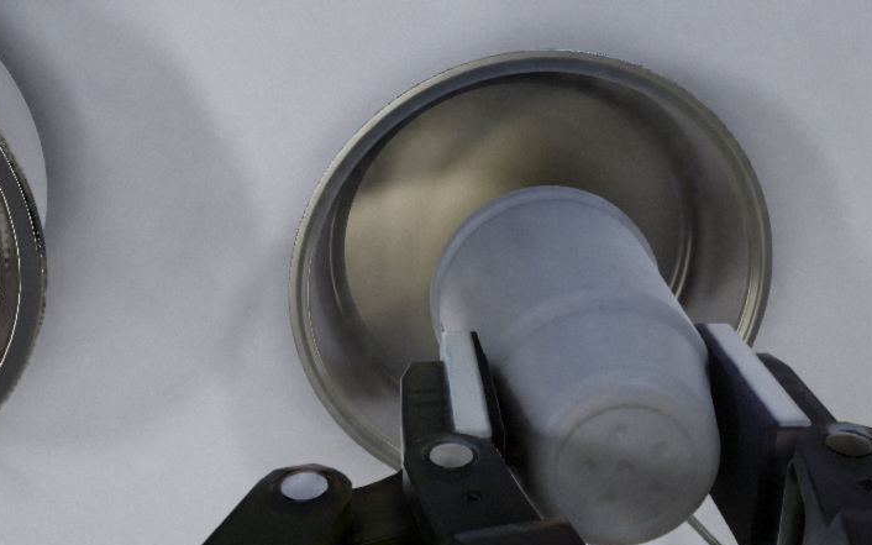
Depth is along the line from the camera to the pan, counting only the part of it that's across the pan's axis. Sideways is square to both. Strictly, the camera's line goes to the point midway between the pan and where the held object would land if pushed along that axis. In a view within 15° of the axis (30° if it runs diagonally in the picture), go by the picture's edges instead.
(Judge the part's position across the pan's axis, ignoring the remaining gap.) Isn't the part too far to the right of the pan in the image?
Yes

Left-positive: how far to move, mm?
1.8 mm

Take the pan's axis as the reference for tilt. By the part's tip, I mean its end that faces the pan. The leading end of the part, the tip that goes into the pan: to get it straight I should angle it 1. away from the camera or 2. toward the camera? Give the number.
2

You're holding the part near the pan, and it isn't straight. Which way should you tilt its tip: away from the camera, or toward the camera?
toward
